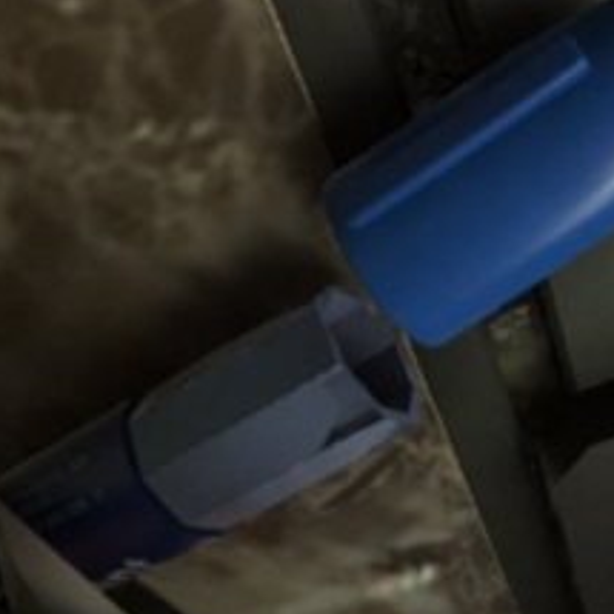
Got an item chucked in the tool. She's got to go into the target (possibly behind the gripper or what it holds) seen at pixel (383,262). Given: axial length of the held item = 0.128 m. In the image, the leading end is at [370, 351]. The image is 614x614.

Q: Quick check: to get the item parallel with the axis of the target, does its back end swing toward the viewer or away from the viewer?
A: Toward
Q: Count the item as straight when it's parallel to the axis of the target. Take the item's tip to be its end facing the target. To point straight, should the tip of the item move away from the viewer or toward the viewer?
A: away
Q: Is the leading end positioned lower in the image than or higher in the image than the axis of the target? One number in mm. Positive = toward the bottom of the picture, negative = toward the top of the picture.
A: +7.3
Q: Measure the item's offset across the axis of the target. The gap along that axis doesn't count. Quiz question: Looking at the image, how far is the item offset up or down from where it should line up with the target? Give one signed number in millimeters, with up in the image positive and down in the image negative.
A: -7.3 mm
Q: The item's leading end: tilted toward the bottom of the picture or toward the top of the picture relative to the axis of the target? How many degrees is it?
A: Up, 0.1°
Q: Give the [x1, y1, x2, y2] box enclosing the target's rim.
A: [326, 185, 437, 340]
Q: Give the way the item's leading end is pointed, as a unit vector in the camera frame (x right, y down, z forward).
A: [0.77, -0.58, -0.26]
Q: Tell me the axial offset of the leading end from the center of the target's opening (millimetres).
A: 7.2 mm
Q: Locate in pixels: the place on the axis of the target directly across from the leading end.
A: [328, 297]
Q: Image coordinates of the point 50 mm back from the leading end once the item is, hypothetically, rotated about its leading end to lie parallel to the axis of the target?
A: [52, 531]
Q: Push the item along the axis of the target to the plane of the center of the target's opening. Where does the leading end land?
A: [425, 317]
